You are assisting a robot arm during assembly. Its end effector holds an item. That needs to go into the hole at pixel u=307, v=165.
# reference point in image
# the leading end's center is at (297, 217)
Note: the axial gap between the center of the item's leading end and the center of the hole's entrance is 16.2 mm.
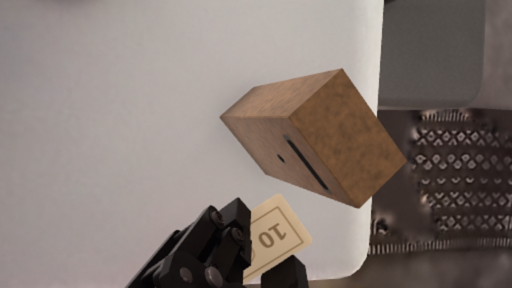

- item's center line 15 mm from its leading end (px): (266, 236)
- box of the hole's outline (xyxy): [287, 139, 328, 189]
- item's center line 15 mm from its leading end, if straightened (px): (270, 243)
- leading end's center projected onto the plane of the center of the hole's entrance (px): (325, 190)

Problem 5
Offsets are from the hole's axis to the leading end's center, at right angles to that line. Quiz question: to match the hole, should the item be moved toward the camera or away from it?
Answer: Toward it

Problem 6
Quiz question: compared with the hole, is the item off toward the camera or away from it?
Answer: Away from it

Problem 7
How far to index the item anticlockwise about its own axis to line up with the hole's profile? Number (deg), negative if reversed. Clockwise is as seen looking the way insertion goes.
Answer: 2

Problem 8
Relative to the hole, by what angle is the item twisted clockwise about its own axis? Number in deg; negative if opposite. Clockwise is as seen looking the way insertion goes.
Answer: 2

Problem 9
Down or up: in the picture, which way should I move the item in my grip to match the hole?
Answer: up

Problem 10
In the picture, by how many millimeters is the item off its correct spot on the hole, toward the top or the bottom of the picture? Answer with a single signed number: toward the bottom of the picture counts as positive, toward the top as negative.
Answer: +12 mm

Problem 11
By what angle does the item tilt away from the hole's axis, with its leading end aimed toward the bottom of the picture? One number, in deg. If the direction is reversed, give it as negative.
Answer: 11

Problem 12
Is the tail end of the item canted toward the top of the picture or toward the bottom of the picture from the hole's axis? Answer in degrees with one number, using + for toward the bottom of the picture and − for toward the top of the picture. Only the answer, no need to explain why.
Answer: -11

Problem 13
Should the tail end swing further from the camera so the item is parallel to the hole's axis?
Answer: no
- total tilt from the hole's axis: 20 deg
